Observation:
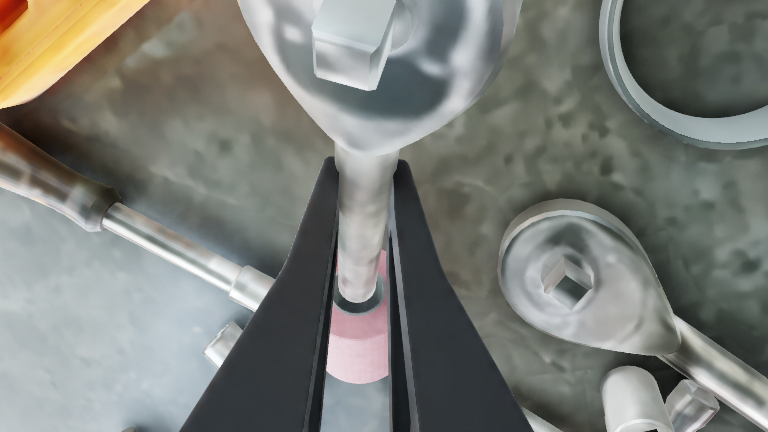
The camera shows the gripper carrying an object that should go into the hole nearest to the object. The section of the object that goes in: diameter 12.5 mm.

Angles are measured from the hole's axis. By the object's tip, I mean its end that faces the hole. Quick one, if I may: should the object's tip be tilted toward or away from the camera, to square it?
Toward
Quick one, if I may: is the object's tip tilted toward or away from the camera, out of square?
Away
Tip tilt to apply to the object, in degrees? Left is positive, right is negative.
-3°
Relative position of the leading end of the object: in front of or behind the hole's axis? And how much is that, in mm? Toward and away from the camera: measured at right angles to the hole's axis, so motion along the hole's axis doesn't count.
0.3 mm in front
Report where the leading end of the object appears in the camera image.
(356, 286)
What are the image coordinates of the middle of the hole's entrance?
(357, 289)
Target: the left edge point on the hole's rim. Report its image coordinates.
(330, 291)
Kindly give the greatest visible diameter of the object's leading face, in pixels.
37
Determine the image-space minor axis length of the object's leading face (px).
35
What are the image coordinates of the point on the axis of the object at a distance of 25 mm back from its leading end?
(359, 259)
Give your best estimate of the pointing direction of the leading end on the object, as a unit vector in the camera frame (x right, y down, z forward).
[-0.07, 0.43, 0.90]
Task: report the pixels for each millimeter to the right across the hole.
2.9
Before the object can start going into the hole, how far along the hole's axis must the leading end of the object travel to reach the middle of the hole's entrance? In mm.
2.7 mm
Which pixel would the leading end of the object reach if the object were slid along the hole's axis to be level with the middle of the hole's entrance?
(357, 290)
